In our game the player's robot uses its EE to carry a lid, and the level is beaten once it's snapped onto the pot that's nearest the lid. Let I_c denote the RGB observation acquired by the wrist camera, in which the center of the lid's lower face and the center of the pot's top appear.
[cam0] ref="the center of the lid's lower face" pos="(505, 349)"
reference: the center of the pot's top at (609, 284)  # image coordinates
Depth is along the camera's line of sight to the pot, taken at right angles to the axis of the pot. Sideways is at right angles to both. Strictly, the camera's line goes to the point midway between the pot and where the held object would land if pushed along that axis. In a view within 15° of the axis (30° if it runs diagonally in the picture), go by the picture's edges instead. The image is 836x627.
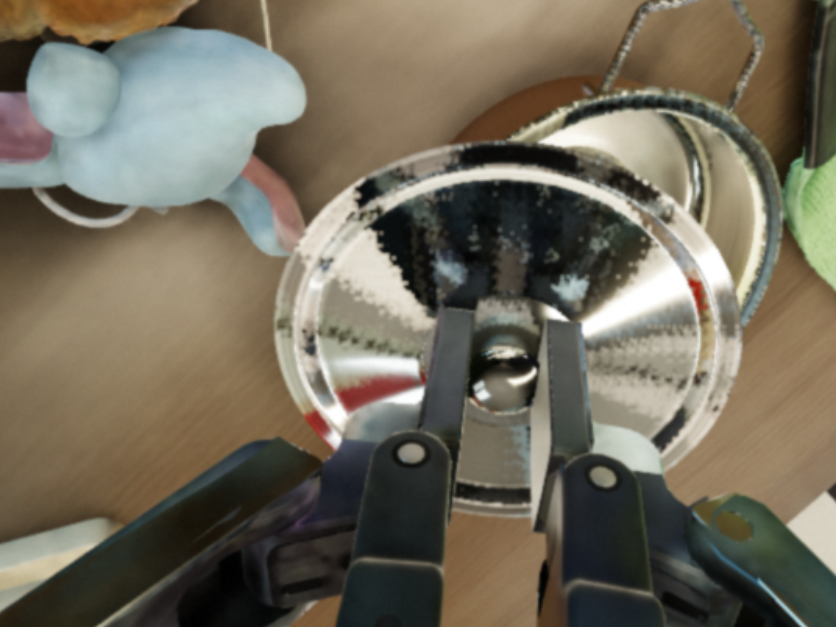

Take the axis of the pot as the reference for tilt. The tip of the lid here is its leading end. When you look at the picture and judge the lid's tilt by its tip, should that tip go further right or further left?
The tip should go further left.
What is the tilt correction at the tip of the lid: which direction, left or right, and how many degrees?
Left, 18°
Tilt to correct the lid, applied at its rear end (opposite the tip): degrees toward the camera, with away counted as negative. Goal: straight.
-12°
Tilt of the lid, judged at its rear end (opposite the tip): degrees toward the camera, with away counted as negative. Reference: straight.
12°
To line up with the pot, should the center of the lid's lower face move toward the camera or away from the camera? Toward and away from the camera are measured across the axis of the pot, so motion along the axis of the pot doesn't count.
Away
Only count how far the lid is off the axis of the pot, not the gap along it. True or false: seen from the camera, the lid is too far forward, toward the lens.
True
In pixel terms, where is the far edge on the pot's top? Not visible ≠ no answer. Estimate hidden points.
(678, 396)
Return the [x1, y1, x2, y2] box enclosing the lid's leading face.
[281, 140, 735, 508]
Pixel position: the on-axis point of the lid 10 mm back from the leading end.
(503, 380)
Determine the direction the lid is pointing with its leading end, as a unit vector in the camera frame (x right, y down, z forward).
[0.05, -0.47, 0.88]
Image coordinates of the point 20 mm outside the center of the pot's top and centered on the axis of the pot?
(648, 332)
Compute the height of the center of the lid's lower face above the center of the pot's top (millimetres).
16.9 mm
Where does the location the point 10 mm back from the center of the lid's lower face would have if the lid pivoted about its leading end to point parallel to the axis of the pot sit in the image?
(521, 379)
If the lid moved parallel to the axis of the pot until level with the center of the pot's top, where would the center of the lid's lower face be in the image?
(480, 305)
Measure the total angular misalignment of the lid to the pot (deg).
22°
